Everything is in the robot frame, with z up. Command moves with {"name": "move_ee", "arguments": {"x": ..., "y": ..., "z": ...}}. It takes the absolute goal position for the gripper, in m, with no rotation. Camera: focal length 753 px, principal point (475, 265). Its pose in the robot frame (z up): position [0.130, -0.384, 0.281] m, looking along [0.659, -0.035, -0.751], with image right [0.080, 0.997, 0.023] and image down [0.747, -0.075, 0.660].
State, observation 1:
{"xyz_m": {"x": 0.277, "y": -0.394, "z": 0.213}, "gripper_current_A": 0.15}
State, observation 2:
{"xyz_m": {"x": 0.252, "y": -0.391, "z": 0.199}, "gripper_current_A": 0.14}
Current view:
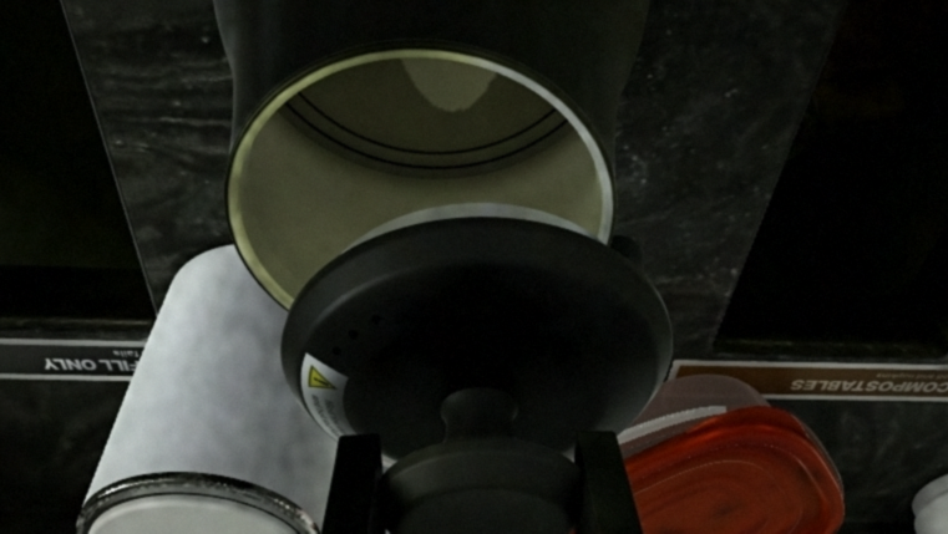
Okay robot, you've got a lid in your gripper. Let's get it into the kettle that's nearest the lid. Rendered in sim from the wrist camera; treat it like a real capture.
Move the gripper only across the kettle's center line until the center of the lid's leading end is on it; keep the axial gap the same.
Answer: {"name": "move_ee", "arguments": {"x": 0.231, "y": -0.400, "z": 0.199}}
